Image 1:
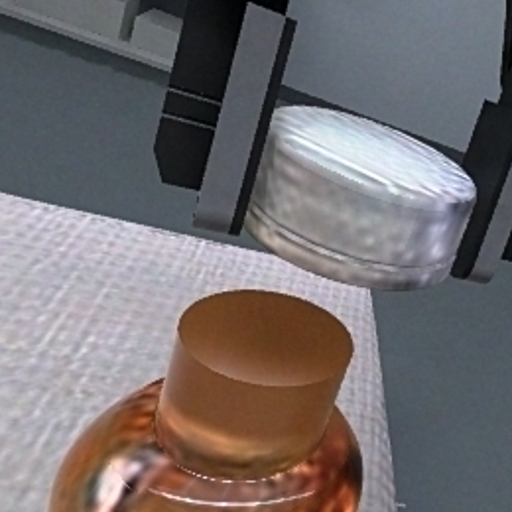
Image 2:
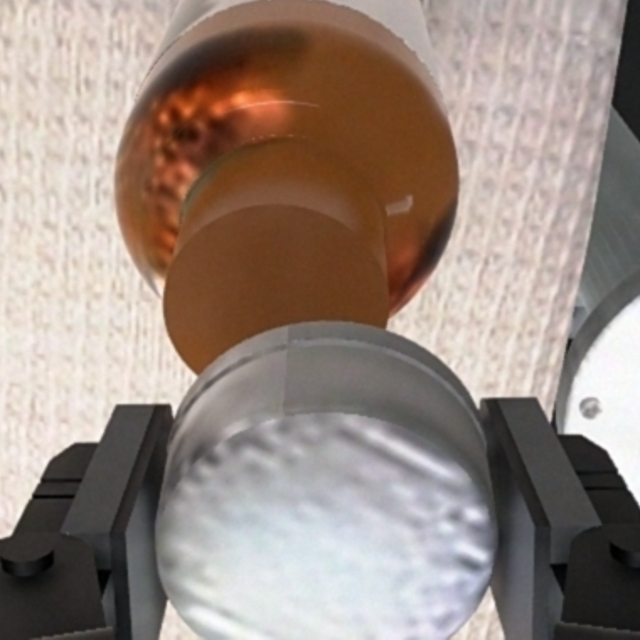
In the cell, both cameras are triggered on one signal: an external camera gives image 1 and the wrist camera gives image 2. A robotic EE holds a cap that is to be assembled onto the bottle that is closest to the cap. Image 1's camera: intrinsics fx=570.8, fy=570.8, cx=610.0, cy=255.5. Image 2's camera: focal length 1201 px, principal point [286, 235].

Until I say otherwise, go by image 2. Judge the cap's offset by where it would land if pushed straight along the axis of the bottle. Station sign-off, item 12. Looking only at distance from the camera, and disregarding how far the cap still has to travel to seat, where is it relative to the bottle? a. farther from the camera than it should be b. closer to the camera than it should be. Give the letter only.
a

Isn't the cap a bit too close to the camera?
No

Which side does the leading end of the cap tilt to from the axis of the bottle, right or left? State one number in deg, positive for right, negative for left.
0

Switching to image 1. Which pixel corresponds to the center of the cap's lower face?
[353, 235]

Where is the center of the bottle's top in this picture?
[273, 334]

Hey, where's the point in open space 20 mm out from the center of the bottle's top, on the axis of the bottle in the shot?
[300, 258]

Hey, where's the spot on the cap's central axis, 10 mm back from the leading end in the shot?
[369, 192]

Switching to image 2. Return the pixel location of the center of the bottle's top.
[276, 308]

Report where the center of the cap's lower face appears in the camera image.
[327, 459]

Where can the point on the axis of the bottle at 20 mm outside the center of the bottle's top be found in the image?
[274, 379]

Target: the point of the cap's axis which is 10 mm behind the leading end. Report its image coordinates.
[328, 507]

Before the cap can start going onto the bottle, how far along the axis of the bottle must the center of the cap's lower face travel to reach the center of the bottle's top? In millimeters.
30.7 mm

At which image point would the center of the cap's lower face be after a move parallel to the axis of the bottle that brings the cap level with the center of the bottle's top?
[321, 340]

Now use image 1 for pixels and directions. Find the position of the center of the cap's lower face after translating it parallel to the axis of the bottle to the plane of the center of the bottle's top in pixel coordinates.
[307, 353]

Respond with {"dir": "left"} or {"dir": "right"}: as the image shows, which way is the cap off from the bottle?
{"dir": "right"}

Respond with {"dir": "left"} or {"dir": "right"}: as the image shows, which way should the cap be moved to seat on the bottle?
{"dir": "left"}

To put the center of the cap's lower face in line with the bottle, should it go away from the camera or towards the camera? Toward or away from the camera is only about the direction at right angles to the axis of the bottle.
Away

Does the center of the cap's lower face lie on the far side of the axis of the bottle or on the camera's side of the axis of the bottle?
Camera's side
